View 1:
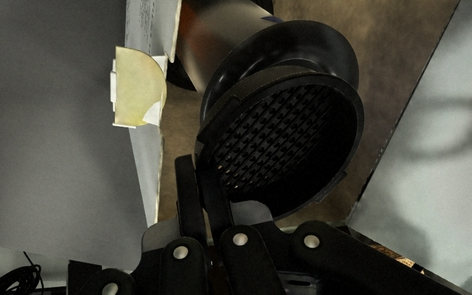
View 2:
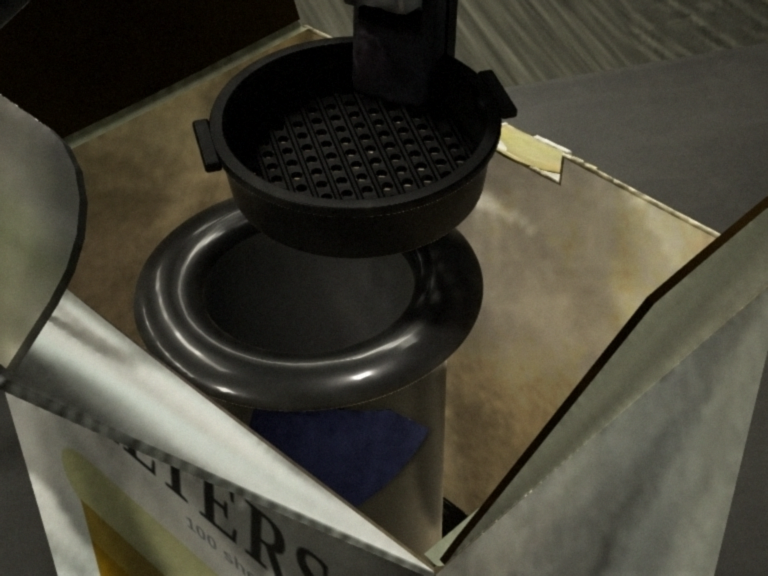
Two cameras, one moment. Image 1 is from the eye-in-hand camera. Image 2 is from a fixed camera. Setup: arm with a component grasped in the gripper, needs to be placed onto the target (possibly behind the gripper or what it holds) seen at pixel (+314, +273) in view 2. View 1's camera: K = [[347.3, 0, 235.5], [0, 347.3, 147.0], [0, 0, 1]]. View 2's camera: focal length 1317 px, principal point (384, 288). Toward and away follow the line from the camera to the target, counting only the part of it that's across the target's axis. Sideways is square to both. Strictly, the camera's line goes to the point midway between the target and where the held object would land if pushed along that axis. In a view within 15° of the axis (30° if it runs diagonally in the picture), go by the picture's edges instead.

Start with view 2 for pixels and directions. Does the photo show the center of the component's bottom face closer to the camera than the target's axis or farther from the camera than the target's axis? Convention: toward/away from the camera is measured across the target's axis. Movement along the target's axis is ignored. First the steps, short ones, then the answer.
View 2: leading end at (356, 173), target at (314, 273)
View 1: leading end at (266, 137), target at (286, 109)
Let g be the gap along the axis, d the offset away from view 2's camera, and s the offset to the right in view 2
s ≈ 11.1 mm
In view 2 it looks 22.9 mm out along the axis: 0.77 g + 0.64 d - 0.01 s = 22.9
In view 1 it looks -13.5 mm across the axis (right is positive): -1.0 d + 0.08 s = -13.5
Solving: g = 17.9 mm, d = 14.4 mm
So: farther
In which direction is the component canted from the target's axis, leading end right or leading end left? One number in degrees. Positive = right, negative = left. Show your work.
Leading end at (356, 173)
10 mm back along its center line: (354, 138)
If it were straight, that would be at (355, 138)
The difference has a component of 0.5 px left
At about 4.32 px/mm, that's 0.5 / 4.32 = 0.1 mm
Its back end leans asin(0.1 / 10) = 1° that way, so its leading end points right
So: 1
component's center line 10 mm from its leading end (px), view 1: (276, 151)
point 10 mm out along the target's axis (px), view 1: (296, 120)
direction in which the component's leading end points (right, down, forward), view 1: [-0.35, -0.57, 0.74]
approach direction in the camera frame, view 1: [-0.34, -0.56, 0.75]
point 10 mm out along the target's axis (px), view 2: (312, 240)
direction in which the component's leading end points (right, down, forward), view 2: [0.03, 0.76, 0.65]
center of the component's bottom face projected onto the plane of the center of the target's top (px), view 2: (358, 233)
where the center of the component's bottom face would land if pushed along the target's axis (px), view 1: (250, 115)
